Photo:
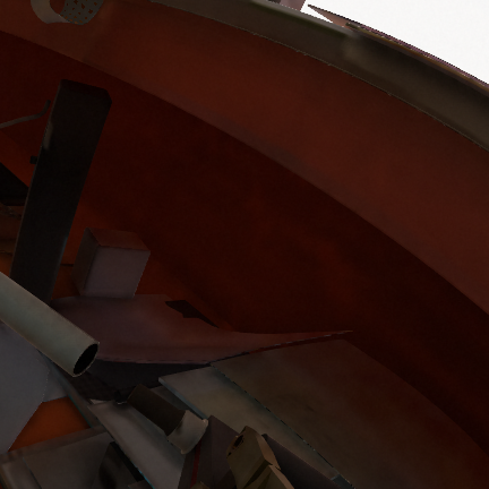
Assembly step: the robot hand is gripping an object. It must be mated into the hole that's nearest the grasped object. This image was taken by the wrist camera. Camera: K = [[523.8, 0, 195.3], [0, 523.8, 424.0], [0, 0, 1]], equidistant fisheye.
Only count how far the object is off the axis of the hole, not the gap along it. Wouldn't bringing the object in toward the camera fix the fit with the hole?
Yes

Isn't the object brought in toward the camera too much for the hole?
No

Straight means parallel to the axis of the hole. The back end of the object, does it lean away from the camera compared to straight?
Yes

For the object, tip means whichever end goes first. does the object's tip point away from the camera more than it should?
no
